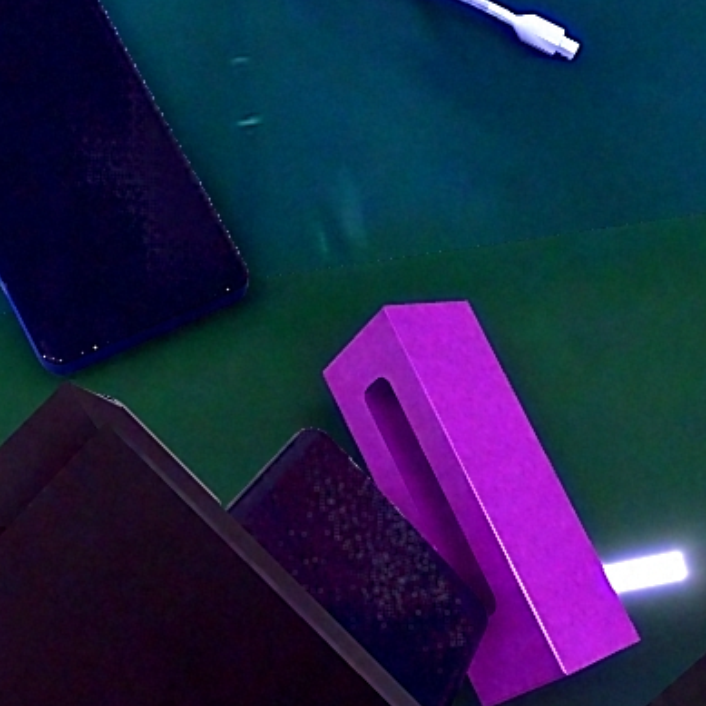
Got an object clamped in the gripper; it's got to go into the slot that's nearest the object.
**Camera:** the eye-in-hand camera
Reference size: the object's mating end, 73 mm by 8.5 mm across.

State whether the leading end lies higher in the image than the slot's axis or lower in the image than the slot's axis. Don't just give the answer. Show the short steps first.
Leading end at (397, 524), slot at (428, 497)
Gap along the axis ≈ 18.1 mm
Pushed straight in, it lands at (441, 512)
Its miss has a component of 17.4 px toward the bottom of the picture
Scale that way ≈ 3.56 px/mm
Offset = 17.4 / 3.56 = 4.9 mm
=> Lower

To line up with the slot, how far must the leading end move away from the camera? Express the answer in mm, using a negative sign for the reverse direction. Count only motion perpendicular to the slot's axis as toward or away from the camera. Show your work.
Leading end at (397, 524), slot at (428, 497)
Gap along the axis ≈ 18.1 mm
Pushed straight in, it lands at (441, 512)
Its miss has a component of 9.5 px nearer to the camera
Scale that way ≈ 2.74 px/mm
Offset = 9.5 / 2.74 = 3.5 mm
=> 3.5

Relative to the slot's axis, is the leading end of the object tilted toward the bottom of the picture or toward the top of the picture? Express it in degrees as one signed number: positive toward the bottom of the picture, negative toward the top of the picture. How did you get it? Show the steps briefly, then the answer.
Leading end at (397, 524)
30 mm back along its center line: (358, 584)
If it were straight, that would be at (316, 545)
The difference has a component of 46.9 px toward the bottom of the picture
At about 4.02 px/mm, that's 46.9 / 4.02 = 11.7 mm
Its tail end leans asin(11.7 / 30) = 23° that way, so its leading end points toward the top of the picture
=> -23

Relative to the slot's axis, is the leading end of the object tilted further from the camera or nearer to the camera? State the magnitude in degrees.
16 degrees further
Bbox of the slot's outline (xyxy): [364, 379, 496, 620]
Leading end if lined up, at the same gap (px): (384, 508)
